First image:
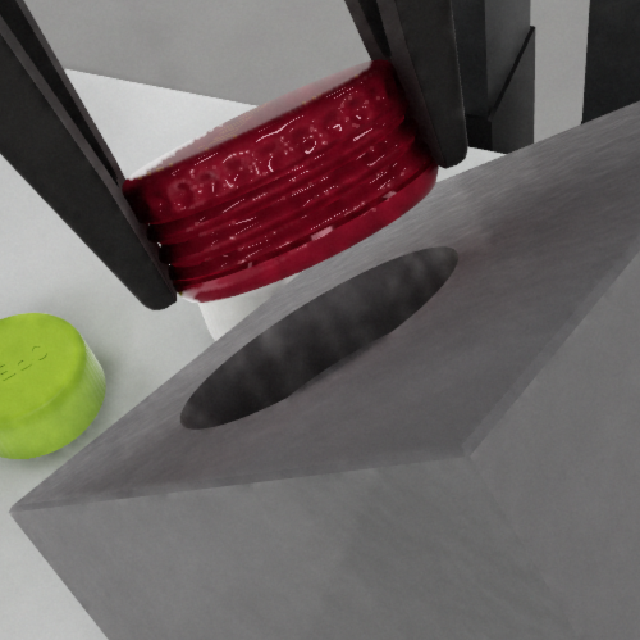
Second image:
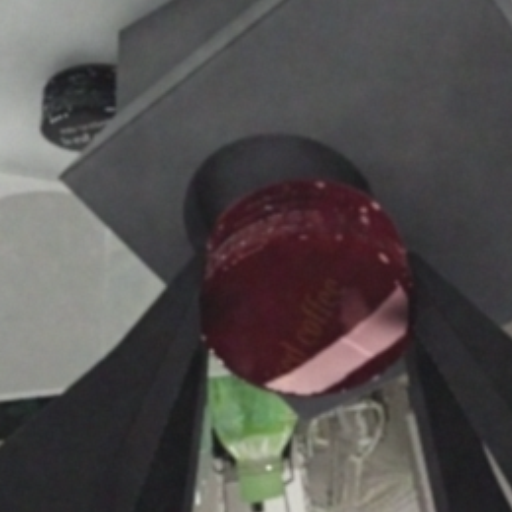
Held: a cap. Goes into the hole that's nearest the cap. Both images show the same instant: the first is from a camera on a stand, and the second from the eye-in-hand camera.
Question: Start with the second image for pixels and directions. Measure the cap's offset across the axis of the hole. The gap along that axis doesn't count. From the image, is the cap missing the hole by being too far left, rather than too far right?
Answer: No
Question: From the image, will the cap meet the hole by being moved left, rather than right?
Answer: Yes
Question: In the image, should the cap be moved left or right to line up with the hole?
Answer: Left
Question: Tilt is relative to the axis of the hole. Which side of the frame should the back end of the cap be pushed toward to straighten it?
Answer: Left
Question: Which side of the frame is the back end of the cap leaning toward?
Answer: Right
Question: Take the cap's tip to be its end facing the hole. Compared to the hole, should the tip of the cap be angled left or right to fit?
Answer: Right.
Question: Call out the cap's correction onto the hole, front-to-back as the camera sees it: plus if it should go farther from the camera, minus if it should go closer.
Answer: +1 mm
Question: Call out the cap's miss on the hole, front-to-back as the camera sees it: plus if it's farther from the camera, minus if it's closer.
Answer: -1 mm
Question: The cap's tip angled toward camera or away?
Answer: toward
